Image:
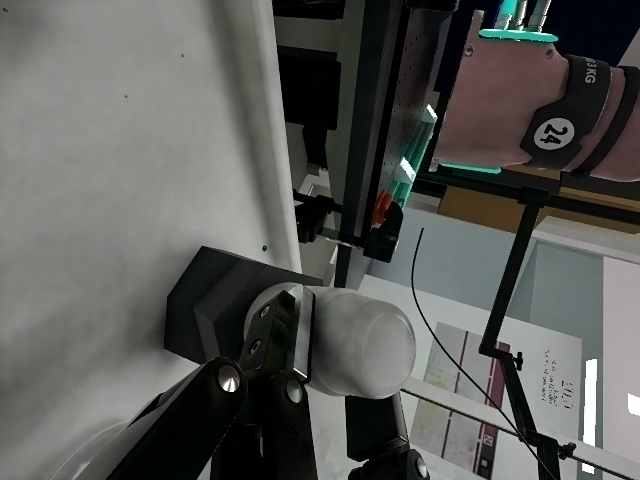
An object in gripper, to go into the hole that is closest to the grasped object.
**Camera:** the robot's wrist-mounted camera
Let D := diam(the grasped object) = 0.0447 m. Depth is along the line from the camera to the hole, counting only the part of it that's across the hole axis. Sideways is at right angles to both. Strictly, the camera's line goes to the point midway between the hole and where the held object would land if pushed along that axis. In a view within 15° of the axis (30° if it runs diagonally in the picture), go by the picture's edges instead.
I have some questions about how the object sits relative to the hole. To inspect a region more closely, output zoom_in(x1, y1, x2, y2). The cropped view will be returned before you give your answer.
zoom_in(170, 180, 470, 480)
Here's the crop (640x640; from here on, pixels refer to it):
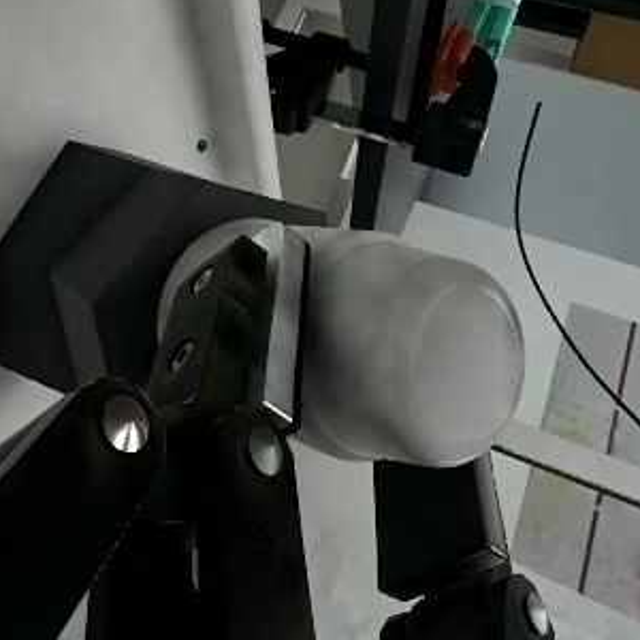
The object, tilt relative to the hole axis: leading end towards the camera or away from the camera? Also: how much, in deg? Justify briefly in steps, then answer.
If it were straight, the object would be seen about 34° from end-on
It's seen about 28° from end-on
Its rear end leans 34 - 28 = 6° towards the camera, so its leading end points away from the camera
=> away, 6 deg
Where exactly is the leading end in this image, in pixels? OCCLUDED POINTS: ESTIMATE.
(248, 316)
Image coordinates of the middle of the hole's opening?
(236, 324)
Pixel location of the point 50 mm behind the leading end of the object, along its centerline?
(383, 345)
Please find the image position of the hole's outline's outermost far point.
(303, 360)
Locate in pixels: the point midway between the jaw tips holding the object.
(340, 315)
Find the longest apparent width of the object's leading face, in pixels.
202 px
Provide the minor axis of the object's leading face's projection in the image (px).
171 px
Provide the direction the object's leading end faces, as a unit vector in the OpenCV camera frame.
[-0.54, 0.12, 0.83]
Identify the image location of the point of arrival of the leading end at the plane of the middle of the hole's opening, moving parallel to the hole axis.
(240, 311)
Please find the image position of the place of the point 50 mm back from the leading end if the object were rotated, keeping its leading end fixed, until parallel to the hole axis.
(392, 391)
